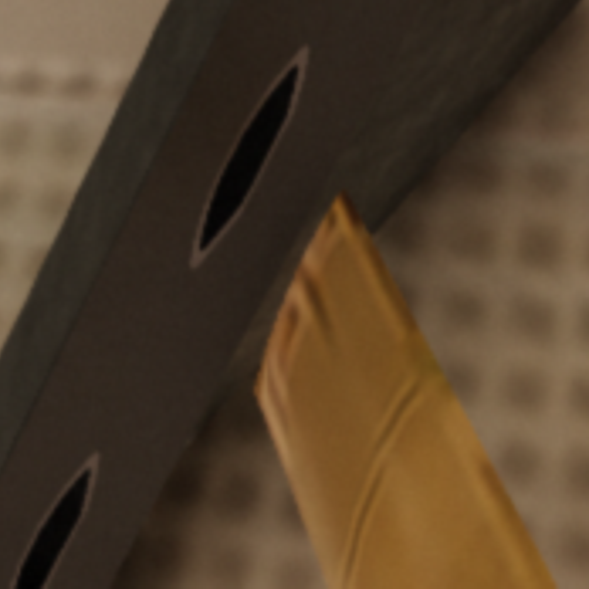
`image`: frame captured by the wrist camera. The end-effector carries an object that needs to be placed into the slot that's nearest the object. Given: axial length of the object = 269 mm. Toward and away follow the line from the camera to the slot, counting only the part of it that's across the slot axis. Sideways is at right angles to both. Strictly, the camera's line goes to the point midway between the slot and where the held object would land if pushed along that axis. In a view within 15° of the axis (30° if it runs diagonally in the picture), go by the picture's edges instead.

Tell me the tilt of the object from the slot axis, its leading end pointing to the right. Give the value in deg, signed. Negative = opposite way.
1

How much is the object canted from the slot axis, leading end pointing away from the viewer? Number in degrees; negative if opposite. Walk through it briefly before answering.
If it were straight, the object would be seen about 46° from end-on
It's seen about 33° from end-on
Its tail end leans 46 - 33 = 13° toward the viewer, so its leading end points away from the viewer
=> 13

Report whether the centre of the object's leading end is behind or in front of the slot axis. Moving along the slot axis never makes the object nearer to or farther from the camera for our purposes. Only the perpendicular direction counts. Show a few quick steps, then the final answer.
Leading end at (298, 291), slot at (247, 159)
Gap along the axis ≈ 21.5 mm
Pushed straight in, it lands at (249, 194)
Its miss has a component of 31.6 px away from the viewer
Scale that way ≈ 5.17 px/mm
Offset = 31.6 / 5.17 = 6.1 mm
=> behind

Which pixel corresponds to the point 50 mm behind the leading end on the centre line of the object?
(396, 512)

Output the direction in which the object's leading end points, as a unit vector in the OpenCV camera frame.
[-0.09, -0.31, 0.95]

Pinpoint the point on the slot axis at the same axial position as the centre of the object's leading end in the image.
(296, 255)

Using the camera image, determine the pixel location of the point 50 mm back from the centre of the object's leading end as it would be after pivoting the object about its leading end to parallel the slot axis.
(440, 572)
